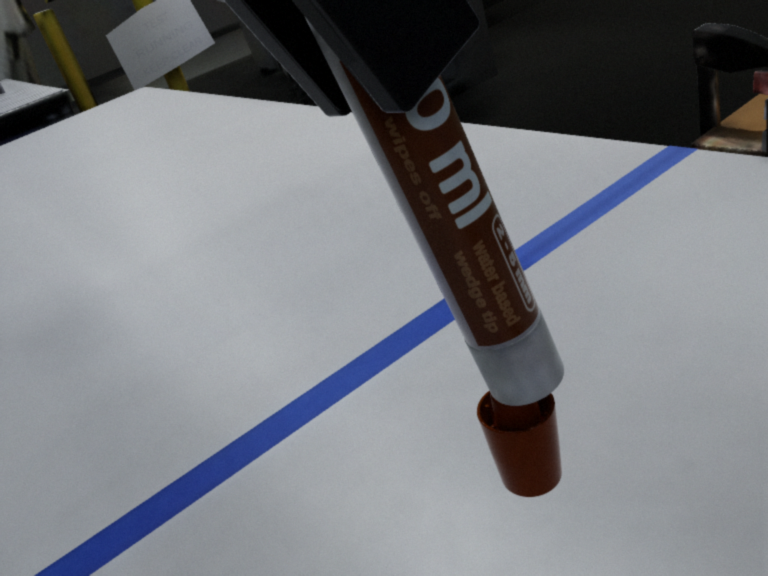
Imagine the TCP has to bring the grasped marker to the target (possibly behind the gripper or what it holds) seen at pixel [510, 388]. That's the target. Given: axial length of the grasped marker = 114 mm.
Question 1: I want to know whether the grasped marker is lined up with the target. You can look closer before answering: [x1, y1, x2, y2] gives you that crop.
[430, 240, 640, 450]
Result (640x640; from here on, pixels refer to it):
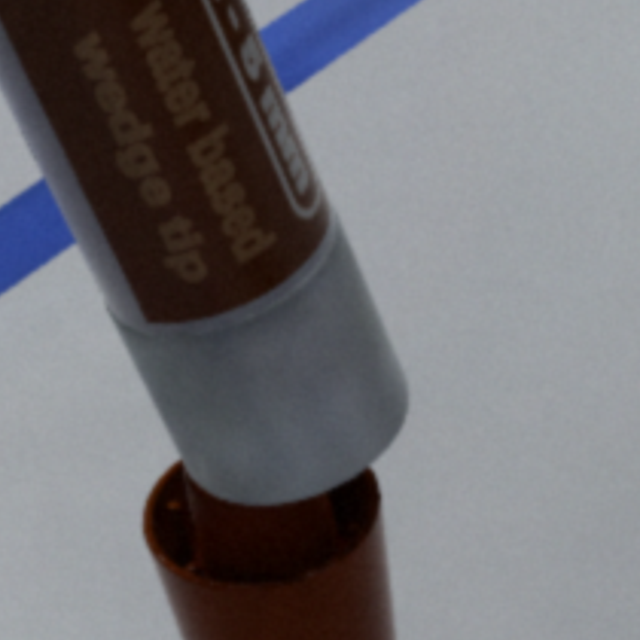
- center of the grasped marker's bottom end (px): [295, 422]
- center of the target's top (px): [246, 452]
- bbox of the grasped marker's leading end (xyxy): [183, 343, 411, 507]
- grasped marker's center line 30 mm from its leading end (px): [147, 100]
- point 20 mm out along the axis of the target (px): [194, 237]
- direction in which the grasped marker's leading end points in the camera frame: [0.43, 0.79, 0.44]
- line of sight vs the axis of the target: 50 deg
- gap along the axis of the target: 2 mm
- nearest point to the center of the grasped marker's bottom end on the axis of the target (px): [241, 430]

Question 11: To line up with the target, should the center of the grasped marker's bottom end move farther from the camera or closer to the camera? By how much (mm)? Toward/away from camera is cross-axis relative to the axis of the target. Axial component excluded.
0 mm

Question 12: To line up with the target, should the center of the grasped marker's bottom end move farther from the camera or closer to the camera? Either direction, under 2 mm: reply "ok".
ok

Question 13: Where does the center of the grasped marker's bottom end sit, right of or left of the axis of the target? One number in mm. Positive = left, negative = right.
-4

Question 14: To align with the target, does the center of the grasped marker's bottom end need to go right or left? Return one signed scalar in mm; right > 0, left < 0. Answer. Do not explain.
-4

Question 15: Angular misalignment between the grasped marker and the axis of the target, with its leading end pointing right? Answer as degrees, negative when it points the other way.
+9

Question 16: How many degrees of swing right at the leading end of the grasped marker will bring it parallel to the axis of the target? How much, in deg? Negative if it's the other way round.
-9

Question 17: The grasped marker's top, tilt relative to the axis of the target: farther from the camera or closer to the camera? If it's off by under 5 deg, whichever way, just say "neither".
neither
